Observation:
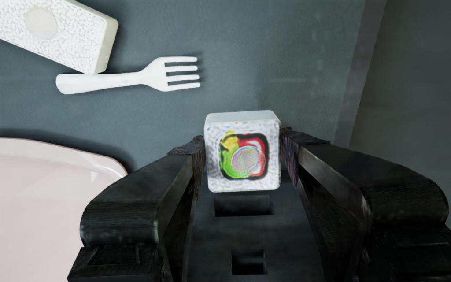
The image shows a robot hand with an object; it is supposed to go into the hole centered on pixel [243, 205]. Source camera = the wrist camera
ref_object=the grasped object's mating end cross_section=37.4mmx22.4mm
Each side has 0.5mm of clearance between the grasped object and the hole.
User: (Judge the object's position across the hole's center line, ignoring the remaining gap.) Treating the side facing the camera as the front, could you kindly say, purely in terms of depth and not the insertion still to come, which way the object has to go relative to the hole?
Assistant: Toward the back
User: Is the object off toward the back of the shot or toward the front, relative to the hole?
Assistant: Toward the front
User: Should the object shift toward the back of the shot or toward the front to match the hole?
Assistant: Toward the back
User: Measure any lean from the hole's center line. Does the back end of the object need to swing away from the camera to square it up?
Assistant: No
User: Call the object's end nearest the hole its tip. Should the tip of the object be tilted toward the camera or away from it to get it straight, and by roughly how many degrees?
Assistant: Away from the camera, 3°
